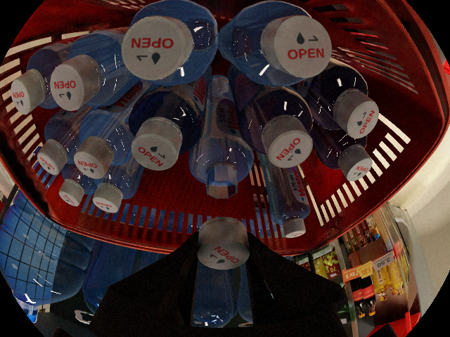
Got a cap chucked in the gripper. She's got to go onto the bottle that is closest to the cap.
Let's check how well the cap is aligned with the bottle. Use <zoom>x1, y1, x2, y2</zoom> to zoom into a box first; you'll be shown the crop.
<zoom>160, 140, 310, 290</zoom>
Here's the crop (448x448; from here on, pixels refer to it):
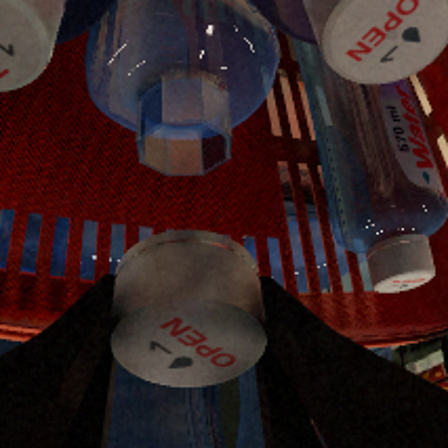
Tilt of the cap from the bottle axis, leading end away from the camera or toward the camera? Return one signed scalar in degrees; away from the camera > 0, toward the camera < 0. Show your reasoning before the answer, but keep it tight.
If it were straight, the cap would be seen about 69° from end-on
It's seen about 46° from end-on
Its rear end leans 69 - 46 = 23° toward the camera, so its leading end points away from the camera
Final answer: 23
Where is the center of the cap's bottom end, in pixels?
[187, 281]
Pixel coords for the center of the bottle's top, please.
[184, 150]
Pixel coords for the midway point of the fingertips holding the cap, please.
[186, 297]
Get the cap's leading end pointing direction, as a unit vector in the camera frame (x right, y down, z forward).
[-0.03, -0.41, 0.91]
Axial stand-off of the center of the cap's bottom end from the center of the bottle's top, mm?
37.4 mm
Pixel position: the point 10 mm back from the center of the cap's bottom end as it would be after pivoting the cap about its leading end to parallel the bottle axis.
[188, 323]
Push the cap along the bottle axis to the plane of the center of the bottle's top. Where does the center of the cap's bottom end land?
[182, 149]
